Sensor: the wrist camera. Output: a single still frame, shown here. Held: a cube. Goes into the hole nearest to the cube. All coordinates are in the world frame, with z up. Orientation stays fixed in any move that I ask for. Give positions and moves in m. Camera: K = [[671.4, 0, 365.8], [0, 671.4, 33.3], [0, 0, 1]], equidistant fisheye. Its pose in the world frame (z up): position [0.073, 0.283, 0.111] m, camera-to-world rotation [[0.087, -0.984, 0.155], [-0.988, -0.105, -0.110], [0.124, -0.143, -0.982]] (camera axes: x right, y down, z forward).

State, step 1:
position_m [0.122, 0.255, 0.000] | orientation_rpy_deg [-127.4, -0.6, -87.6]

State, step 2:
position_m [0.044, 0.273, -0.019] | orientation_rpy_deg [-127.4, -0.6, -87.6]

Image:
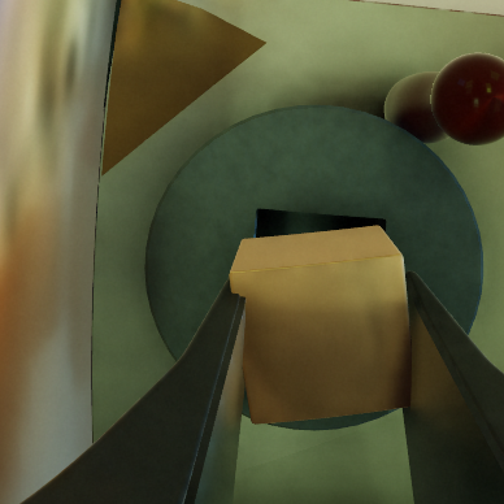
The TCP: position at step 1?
[0.122, 0.255, 0.000]
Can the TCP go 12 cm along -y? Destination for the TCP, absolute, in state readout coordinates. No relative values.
[0.044, 0.153, -0.019]
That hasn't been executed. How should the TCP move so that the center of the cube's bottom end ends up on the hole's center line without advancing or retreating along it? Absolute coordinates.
[0.046, 0.273, -0.019]
